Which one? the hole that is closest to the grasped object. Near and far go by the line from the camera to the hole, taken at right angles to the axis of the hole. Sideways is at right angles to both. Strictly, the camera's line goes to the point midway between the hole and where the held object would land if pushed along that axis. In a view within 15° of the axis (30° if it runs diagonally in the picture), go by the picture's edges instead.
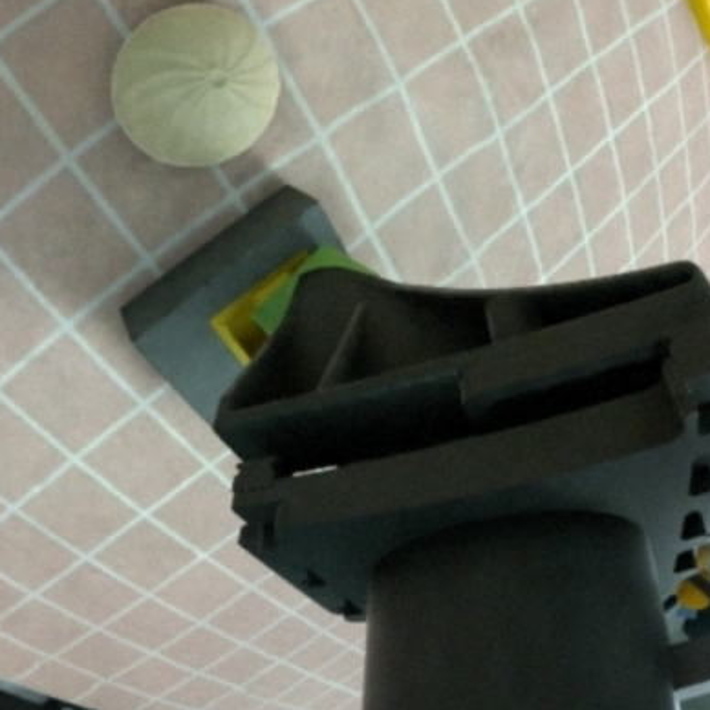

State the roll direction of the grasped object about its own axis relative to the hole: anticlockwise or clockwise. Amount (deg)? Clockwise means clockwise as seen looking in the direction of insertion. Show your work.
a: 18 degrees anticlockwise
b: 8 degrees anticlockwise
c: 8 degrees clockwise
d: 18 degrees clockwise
Across its leading end, its midline runs from (279, 343) to (350, 274)
Matched to the hole, that would run from (275, 339) to (353, 279)
So it's rolled about 8° anticlockwise
=> b
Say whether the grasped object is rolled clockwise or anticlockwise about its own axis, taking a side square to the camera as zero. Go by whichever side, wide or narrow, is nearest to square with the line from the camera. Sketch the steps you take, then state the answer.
Across its leading end, its midline runs from (279, 343) to (350, 274)
Square to the camera, that would run from (282, 346) to (347, 271)
So it's rolled about 5° clockwise
=> Clockwise
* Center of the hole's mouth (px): (285, 324)
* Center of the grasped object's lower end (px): (315, 309)
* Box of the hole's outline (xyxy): [219, 258, 345, 385]
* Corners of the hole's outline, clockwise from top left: (219, 321), (302, 258), (345, 327), (270, 385)
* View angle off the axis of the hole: 35 degrees
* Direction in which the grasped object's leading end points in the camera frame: [-0.43, -0.38, 0.82]
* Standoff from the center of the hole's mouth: 7.5 mm
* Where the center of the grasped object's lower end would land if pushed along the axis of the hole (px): (306, 300)
